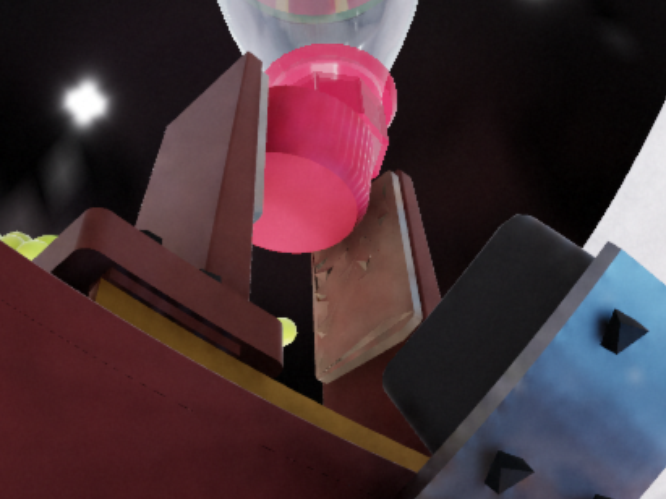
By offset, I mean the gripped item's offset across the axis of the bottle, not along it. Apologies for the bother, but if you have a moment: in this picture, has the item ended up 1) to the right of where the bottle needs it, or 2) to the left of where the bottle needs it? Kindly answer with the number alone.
2
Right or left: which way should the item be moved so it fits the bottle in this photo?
right
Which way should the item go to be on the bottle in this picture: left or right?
right
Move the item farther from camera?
Yes
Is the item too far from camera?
No
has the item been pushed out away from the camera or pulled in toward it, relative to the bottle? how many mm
pulled in toward the camera, 9.5 mm
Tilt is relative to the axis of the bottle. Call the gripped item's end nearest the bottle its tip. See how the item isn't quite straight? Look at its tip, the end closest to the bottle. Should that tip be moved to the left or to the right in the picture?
Left
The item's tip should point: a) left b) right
a
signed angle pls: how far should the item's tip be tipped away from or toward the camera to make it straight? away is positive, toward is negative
+1.7°
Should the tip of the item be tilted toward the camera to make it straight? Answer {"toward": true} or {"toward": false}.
{"toward": false}
